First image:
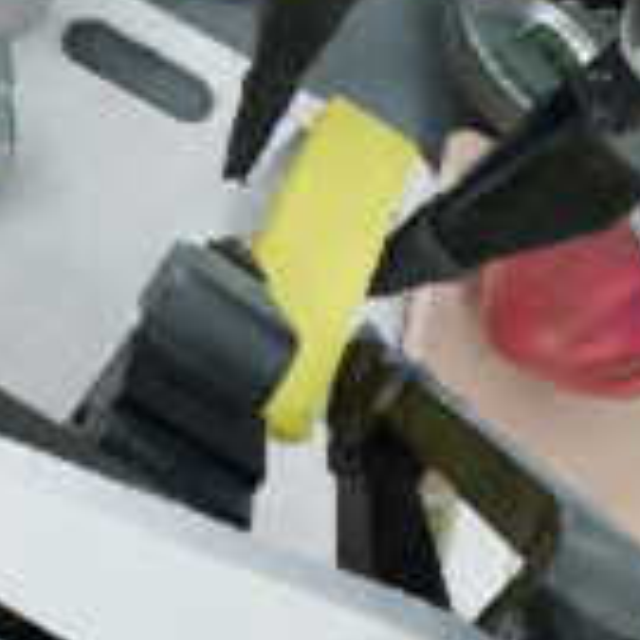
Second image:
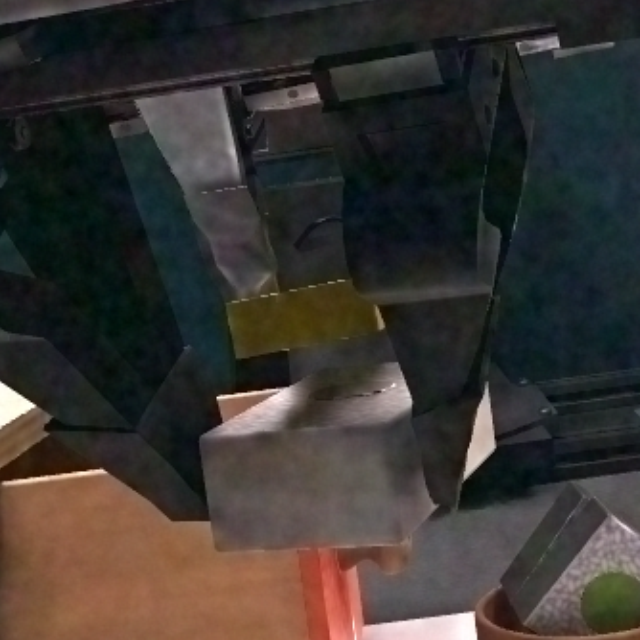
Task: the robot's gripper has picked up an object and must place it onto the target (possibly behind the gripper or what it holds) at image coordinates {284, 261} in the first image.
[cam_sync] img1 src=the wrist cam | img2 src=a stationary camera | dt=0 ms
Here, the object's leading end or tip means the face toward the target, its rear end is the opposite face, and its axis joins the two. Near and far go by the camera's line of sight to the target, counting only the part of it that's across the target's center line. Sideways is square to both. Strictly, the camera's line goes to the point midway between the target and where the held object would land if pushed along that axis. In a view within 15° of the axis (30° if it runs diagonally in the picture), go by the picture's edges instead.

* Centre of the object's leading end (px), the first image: (304, 261)
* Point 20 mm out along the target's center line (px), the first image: (320, 230)
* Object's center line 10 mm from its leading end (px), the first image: (324, 249)
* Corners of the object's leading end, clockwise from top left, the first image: (317, 108), (398, 162), (287, 450), (185, 386)
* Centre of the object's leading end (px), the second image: (333, 335)
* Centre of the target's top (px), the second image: (348, 389)
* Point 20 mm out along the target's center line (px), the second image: (333, 286)
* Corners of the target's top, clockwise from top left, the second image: (182, 436), (320, 365), (484, 350), (386, 420)
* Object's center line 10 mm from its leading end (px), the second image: (323, 285)
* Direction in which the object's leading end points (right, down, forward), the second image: [0.19, 0.98, 0.00]
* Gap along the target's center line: 10.3 mm
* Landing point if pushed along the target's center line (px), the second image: (341, 387)
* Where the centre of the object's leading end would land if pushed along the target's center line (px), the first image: (285, 276)
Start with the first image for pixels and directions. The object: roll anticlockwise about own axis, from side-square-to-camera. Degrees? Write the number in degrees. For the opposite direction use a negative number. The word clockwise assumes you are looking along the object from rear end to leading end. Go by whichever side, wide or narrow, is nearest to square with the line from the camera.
33
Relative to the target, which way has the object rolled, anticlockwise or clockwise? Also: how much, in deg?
Anticlockwise, 13°
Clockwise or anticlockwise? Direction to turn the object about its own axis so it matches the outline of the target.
Clockwise
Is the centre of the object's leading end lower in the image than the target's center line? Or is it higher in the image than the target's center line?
Lower
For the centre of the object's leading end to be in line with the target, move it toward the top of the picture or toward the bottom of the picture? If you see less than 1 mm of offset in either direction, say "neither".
Up
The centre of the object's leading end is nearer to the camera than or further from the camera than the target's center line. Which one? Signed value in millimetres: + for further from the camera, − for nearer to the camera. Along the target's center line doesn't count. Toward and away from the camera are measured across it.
-2.2
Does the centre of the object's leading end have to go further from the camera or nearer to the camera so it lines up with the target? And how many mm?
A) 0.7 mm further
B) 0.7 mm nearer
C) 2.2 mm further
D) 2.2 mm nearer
C
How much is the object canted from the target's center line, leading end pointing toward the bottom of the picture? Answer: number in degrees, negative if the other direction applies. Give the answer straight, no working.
-5
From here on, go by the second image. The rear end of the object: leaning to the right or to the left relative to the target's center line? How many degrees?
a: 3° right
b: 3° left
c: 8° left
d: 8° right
b
